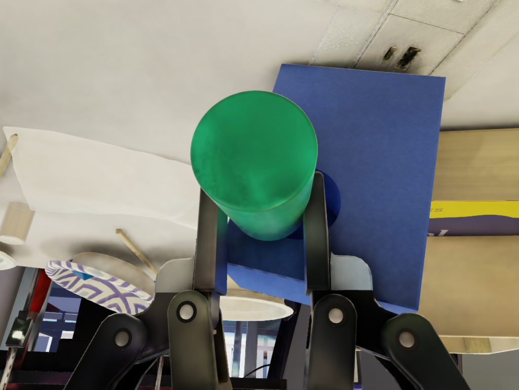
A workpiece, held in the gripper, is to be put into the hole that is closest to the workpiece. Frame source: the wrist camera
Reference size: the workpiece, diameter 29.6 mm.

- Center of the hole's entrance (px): (299, 201)
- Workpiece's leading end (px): (268, 201)
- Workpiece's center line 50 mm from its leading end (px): (255, 160)
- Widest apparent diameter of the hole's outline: 81 px
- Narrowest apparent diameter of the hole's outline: 72 px
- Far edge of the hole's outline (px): (289, 168)
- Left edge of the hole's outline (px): (261, 212)
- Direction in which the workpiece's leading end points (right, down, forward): [0.09, 0.22, 0.97]
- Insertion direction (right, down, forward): [0.18, 0.44, 0.88]
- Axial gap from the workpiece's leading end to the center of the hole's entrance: 6.0 mm
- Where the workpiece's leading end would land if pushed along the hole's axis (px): (271, 208)
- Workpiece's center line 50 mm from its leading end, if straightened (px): (238, 121)
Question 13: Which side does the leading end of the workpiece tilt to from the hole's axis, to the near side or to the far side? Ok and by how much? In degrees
Far side, 14°
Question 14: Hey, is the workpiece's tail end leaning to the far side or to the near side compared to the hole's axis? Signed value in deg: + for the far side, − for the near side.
-14
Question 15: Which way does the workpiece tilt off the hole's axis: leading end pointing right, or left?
Left
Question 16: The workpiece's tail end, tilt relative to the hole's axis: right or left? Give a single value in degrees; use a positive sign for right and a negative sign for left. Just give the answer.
2
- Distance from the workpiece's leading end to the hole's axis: 11.5 mm
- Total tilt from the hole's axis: 14°
